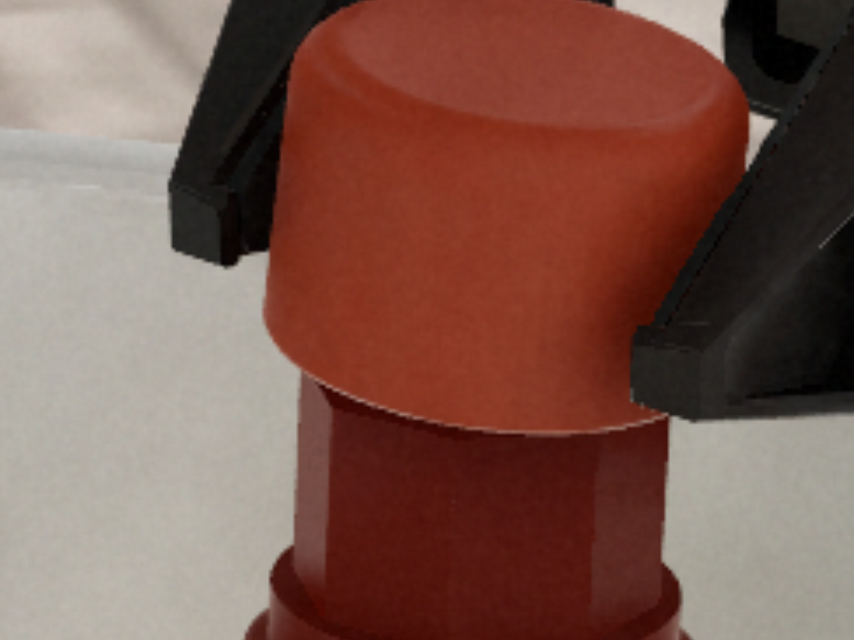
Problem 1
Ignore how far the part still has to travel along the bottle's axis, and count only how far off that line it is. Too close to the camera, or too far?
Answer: Too close.
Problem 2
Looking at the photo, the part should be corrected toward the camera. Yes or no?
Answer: No
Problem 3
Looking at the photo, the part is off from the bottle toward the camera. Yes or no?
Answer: Yes
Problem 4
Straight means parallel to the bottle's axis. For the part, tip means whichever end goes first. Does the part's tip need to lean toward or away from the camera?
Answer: It needs to lean toward the camera.
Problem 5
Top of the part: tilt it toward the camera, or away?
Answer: Away
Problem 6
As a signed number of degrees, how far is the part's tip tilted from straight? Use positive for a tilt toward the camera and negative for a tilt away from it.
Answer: -2.9°
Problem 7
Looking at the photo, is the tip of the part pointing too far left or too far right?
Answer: It's pointing too far left.
